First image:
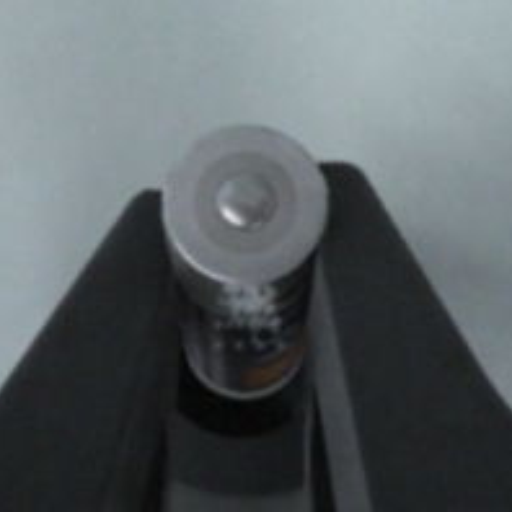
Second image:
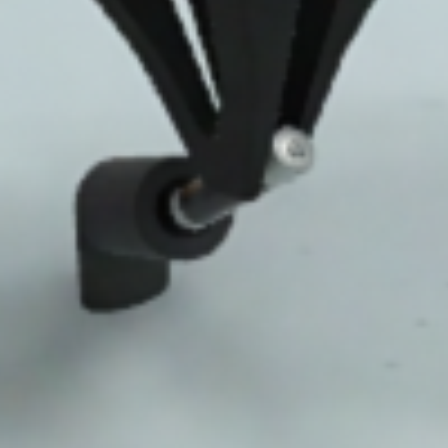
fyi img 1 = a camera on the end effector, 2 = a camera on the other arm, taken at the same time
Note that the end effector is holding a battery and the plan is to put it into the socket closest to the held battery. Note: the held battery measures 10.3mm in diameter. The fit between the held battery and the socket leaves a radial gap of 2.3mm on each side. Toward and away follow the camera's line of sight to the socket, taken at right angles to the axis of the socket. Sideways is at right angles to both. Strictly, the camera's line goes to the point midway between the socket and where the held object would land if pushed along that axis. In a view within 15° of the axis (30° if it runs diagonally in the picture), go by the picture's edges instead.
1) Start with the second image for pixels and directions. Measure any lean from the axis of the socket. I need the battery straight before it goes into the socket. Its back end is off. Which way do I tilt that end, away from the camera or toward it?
Toward the camera.
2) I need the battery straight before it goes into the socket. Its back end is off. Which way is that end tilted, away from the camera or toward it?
Away from the camera.
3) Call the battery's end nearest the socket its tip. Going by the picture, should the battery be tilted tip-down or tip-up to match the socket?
tip-up
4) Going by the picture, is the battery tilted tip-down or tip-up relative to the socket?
tip-down
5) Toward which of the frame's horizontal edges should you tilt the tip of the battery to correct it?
Toward the top edge
